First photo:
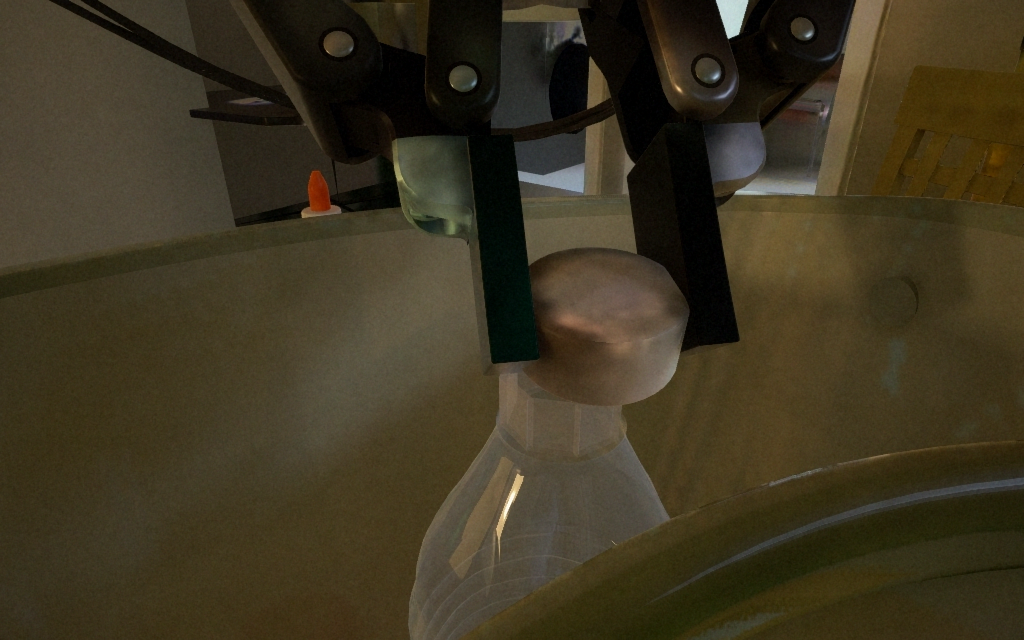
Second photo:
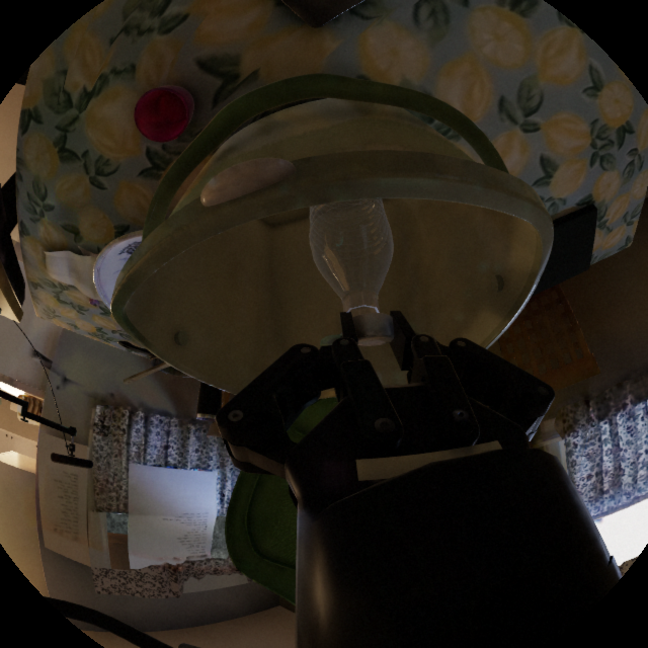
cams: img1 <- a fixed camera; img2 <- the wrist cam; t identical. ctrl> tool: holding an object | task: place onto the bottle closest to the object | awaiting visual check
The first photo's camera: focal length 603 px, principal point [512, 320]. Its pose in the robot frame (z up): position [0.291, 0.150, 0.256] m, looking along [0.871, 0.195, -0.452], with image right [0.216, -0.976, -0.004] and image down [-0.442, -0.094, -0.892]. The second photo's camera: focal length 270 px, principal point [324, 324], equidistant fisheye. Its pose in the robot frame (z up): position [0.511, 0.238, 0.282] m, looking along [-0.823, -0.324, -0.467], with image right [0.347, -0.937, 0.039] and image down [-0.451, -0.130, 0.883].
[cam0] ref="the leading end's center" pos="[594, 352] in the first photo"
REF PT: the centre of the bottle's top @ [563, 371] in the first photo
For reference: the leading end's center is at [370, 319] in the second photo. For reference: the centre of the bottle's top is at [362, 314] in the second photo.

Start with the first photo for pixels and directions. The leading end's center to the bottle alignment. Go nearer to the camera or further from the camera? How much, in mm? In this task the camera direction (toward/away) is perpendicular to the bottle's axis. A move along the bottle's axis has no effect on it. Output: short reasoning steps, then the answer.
The first photo: leading end at [594, 352], bottle at [563, 371]
The second photo: leading end at [370, 319], bottle at [362, 314]
Let g be the gap along the axis, d the offset away from the first photo's camera, and s the offset to the right in the first photo
s ≈ 5.3 mm
In the first photo it looks 3.5 mm out along the axis: 0.85 g + 0.52 d - 0.02 s = 3.5
In the second photo it looks 3.9 mm out along the axis: 0.87 g - 0.44 d + 0.21 s = 3.9
Solving: g = 3.7 mm, d = 0.9 mm
Final answer: nearer, 0.9 mm
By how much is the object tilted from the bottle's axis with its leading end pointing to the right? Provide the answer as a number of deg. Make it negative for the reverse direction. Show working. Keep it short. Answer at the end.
Leading end at [594, 352]
10 mm back along its center line: [599, 306]
If it were straight, that would be at [597, 301]
The difference has a component of 1.8 px to the right
At about 6.02 px/mm, that's 1.8 / 6.02 = 0.3 mm
Its back end leans asin(0.3 / 10) = 2° that way, so its leading end points to the left
Final answer: -2
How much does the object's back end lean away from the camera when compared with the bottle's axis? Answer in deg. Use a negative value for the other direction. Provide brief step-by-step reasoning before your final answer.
If it were straight, the object would be seen about 60° from end-on
It's seen about 50° from end-on
Its back end leans 60 - 50 = 10° nearer to the camera, so its leading end points further from the camera
Final answer: -10
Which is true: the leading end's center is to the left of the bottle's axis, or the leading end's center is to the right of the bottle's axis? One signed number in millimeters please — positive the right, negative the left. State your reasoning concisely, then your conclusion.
Leading end at [594, 352], bottle at [563, 371]
Gap along the axis ≈ 3.6 mm
Pushed straight on, it lands at [592, 370]
Its miss has a component of 29.9 px to the right
Scale that way ≈ 5.63 px/mm
Offset = 29.9 / 5.63 = 5.3 mm
Final answer: 5.3
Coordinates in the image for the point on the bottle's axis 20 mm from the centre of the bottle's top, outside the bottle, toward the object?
[567, 267]
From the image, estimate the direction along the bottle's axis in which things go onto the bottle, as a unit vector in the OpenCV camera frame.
[0.00, 0.89, 0.45]
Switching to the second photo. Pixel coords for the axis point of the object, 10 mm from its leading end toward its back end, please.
[372, 335]
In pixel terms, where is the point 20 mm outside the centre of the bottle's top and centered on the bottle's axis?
[365, 343]
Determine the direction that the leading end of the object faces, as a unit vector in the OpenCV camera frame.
[-0.02, -0.95, 0.30]
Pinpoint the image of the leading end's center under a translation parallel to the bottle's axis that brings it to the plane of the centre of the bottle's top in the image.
[370, 314]
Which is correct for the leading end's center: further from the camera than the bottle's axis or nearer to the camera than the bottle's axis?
further
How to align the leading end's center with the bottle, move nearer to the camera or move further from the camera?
nearer
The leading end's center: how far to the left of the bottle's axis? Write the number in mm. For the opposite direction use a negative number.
-5.2
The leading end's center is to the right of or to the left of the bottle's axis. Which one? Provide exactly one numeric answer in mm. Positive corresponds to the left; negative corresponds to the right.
-5.2
